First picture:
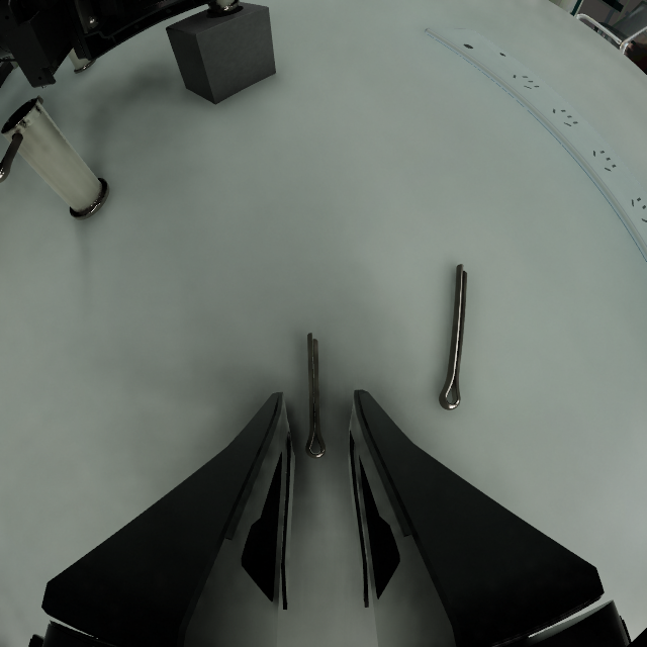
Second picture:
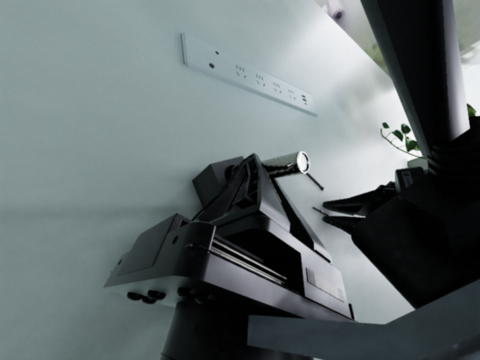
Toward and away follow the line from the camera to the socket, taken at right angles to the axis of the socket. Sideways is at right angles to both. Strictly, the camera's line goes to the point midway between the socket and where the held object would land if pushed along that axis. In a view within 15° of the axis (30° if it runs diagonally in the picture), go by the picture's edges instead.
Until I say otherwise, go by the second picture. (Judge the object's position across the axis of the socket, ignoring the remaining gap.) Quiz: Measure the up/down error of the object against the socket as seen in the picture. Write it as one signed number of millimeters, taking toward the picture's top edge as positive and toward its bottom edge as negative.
-1.3 mm
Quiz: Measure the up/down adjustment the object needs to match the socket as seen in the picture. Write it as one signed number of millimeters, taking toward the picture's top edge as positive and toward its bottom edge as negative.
+1.3 mm
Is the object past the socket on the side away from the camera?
Yes
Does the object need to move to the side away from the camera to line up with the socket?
No
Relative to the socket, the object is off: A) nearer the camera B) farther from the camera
B
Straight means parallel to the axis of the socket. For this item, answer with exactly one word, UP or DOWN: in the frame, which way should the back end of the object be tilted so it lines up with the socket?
UP
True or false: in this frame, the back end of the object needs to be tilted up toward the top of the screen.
True
